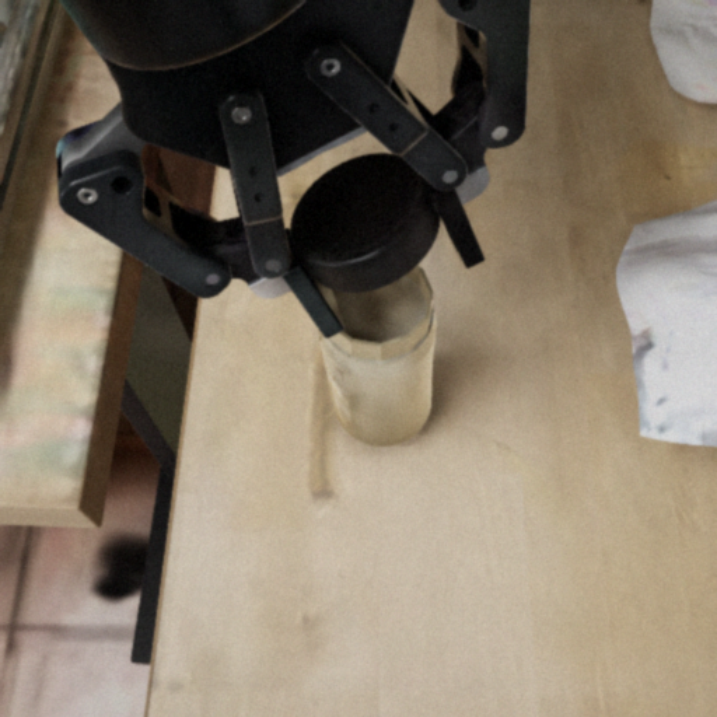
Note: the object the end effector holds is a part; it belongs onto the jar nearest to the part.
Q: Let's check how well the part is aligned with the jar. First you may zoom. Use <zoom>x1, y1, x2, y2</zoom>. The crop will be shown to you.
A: <zoom>220, 120, 530, 430</zoom>
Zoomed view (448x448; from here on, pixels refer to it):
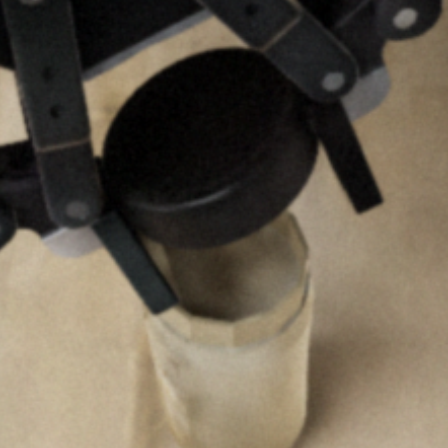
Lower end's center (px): [221, 167]
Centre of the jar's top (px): [226, 255]
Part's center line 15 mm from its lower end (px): [196, 124]
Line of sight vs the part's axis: 48°
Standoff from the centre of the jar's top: 39.1 mm
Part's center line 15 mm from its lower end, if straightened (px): [220, 129]
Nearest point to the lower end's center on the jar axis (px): [223, 169]
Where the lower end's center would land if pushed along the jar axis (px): [224, 253]
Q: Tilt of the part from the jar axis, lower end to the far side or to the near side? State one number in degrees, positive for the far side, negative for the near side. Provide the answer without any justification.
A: -10
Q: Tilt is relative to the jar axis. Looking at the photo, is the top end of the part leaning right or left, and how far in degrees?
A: Left, 20°
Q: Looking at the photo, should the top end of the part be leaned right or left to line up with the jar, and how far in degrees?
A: Right, 20°
